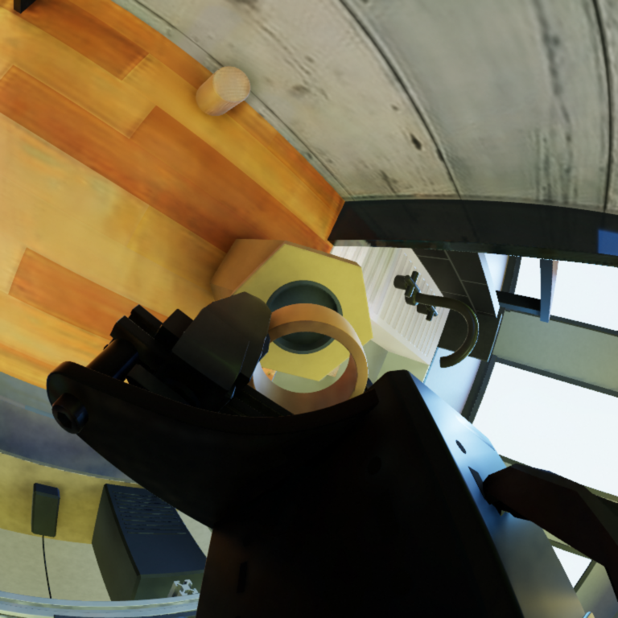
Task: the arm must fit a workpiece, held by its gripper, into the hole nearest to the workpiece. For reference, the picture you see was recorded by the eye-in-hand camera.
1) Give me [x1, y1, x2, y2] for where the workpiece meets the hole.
[200, 200, 430, 430]
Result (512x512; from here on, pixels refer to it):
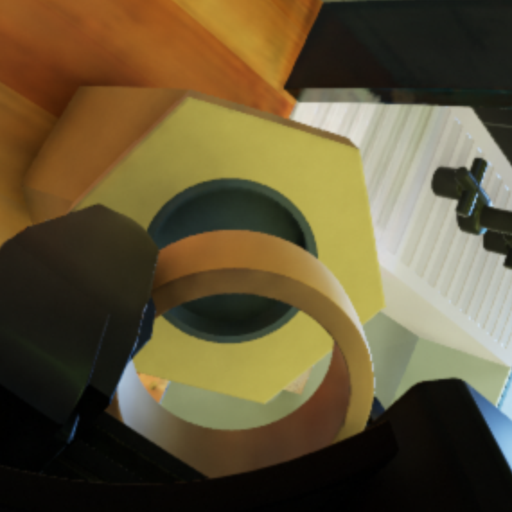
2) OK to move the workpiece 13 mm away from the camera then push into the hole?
Yes. It's already straight, so go ahead.
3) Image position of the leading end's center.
[232, 347]
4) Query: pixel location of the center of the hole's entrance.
[229, 264]
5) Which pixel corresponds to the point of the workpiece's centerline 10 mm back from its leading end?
[233, 380]
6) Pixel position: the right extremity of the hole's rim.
[309, 260]
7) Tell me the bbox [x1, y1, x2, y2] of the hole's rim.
[148, 187, 308, 336]
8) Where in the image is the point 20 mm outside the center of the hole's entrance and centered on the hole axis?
[231, 296]
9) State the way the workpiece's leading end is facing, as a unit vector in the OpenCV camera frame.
[-0.03, -0.35, 0.94]
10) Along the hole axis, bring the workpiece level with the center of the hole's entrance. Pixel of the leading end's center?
[225, 215]
